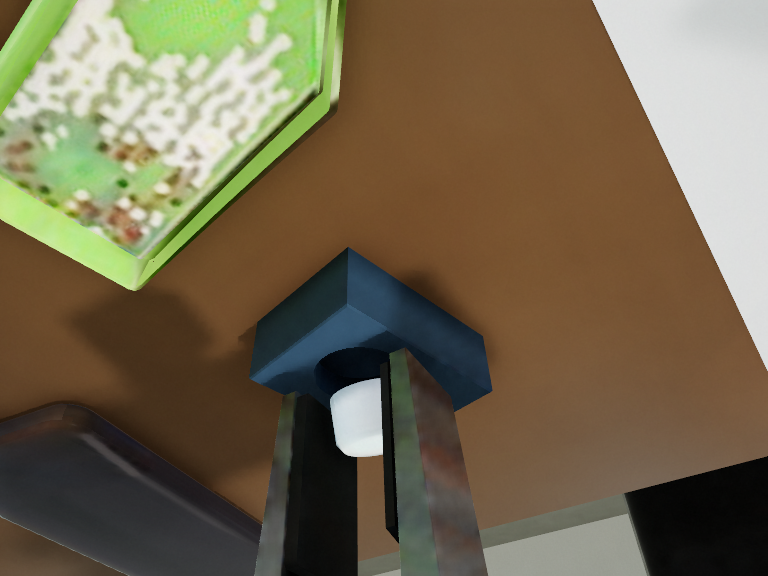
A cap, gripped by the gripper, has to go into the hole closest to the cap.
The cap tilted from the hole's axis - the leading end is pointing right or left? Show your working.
Leading end at [372, 394]
10 mm back along its center line: [379, 433]
If it were straight, that would be at [373, 429]
The difference has a component of 6.5 px right
At about 4.1 px/mm, that's 6.5 / 4.1 = 1.6 mm
Its tail end leans asin(1.6 / 10) = 9° that way, so its leading end points left
Answer: left
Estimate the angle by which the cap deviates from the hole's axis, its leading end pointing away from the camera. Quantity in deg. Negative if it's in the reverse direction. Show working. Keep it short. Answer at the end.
Leading end at [372, 394]
10 mm back along its center line: [379, 433]
If it were straight, that would be at [373, 429]
The difference has a component of 5.3 px farther from the camera
At about 2.16 px/mm, that's 5.3 / 2.16 = 2.5 mm
Its tail end leans asin(2.5 / 10) = 14° that way, so its leading end points closer to the camera
Answer: -14
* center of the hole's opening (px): [359, 375]
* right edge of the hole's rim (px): [404, 375]
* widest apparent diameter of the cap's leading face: 86 px
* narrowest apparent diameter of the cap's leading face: 29 px
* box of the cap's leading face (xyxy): [330, 377, 414, 410]
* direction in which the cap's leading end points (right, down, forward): [-0.18, -0.86, 0.48]
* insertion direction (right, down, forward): [-0.03, -0.72, 0.69]
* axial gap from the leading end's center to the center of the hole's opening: 6.2 mm
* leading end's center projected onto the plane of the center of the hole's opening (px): [372, 374]
